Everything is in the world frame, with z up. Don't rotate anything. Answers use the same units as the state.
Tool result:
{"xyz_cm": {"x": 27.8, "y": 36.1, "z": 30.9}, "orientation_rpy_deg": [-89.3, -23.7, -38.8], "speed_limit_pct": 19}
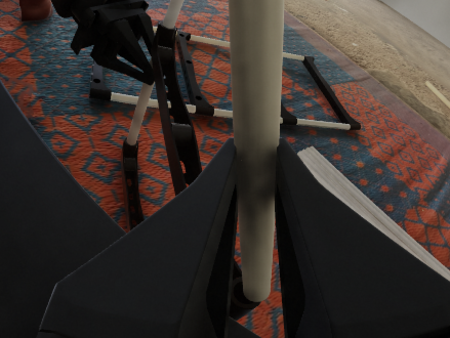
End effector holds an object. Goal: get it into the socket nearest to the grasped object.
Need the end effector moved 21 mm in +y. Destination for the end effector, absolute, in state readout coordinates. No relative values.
{"x": 27.8, "y": 38.2, "z": 30.9}
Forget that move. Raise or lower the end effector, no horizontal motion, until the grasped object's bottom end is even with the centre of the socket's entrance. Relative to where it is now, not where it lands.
{"x": 0.0, "y": 0.0, "z": -0.6}
